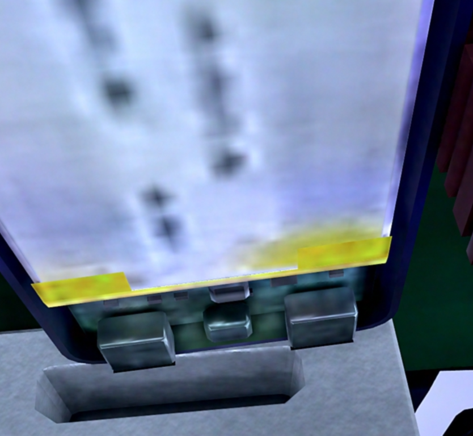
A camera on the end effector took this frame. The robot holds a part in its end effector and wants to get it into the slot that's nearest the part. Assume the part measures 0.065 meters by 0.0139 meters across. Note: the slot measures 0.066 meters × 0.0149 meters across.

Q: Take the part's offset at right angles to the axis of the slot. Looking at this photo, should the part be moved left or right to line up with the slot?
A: It should be moved left.
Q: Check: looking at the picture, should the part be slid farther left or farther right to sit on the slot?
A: Farther left
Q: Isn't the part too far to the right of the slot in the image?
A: Yes
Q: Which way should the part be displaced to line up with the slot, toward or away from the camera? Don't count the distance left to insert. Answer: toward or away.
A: away
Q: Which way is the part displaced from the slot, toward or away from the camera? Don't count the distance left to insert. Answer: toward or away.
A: toward
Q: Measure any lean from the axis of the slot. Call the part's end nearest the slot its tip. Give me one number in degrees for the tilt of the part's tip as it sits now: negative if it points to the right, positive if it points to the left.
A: -4°
